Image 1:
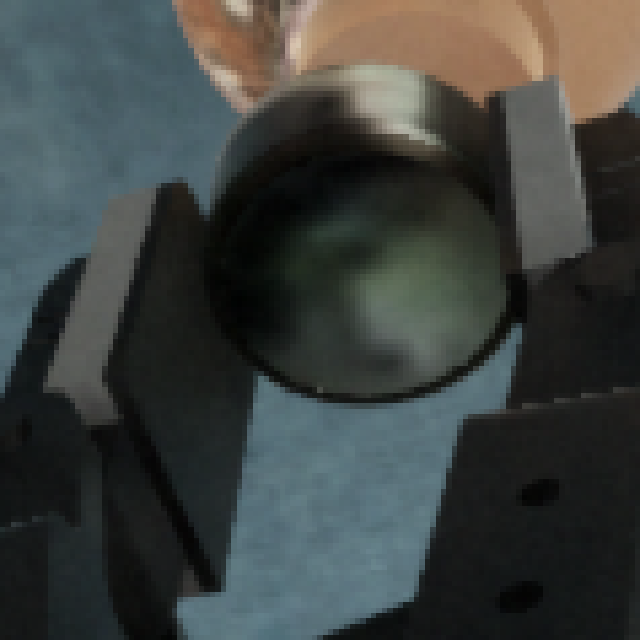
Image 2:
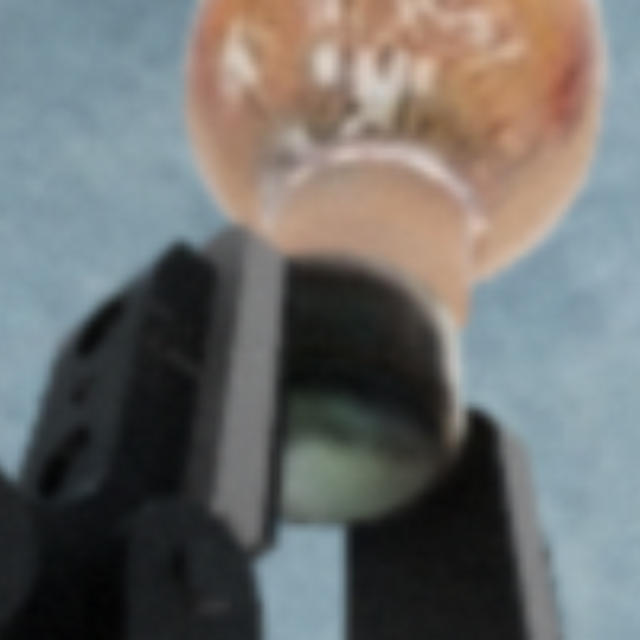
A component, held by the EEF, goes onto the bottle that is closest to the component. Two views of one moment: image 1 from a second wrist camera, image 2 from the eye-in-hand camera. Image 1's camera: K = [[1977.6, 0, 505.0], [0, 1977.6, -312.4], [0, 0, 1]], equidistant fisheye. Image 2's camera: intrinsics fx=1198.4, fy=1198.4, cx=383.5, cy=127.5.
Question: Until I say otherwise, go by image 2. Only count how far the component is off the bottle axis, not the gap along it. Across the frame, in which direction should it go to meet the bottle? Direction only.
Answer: right
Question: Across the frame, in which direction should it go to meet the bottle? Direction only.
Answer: right
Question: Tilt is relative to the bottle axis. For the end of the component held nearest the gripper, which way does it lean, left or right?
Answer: right
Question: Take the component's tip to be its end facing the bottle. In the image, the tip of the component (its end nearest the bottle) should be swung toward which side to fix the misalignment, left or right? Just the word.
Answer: right
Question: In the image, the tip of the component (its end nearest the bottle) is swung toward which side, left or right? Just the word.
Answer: left
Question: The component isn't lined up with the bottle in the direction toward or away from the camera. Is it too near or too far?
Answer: Too near
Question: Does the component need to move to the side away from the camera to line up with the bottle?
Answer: Yes
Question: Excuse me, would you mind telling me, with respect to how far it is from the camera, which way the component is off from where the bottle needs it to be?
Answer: Too near the camera
